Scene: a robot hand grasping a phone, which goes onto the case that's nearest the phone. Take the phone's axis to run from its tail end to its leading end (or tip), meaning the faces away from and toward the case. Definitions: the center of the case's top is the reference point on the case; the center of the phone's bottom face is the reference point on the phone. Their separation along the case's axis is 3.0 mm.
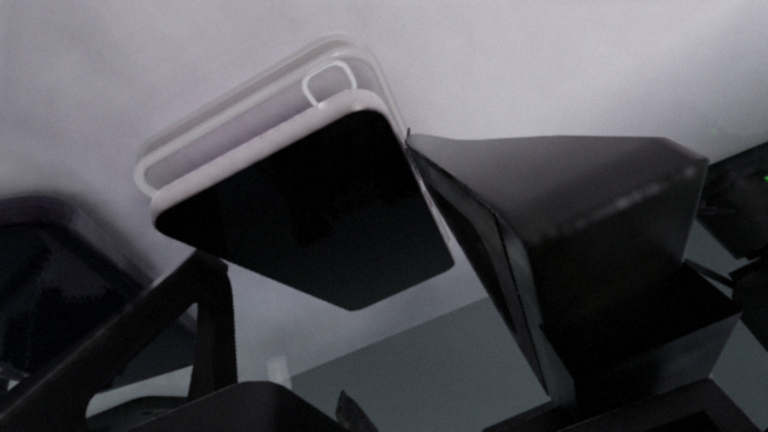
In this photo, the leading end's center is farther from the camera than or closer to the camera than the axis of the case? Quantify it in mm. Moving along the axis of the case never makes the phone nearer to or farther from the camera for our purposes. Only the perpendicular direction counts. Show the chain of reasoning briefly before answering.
Leading end at (354, 236), case at (353, 225)
Gap along the axis ≈ 3.0 mm
Pushed straight on, it lands at (352, 230)
Its miss has a component of 4.5 px farther from the camera
Scale that way ≈ 1.14 px/mm
Offset = 4.5 / 1.14 = 3.9 mm
Final answer: 3.9 mm farther
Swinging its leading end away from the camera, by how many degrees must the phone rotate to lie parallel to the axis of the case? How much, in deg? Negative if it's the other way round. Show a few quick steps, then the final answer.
If it were straight, the phone would be seen about 61° from end-on
It's seen about 62° from end-on
Its tail end leans 62 - 61 = 1° farther from the camera, so its leading end points closer to the camera
Final answer: +1
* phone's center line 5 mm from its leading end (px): (357, 246)
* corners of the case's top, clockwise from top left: (109, 179), (368, 30), (457, 245), (347, 297)
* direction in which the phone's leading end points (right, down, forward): [-0.32, -0.81, 0.49]
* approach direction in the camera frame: [-0.33, -0.80, 0.50]
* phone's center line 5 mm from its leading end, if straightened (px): (357, 246)
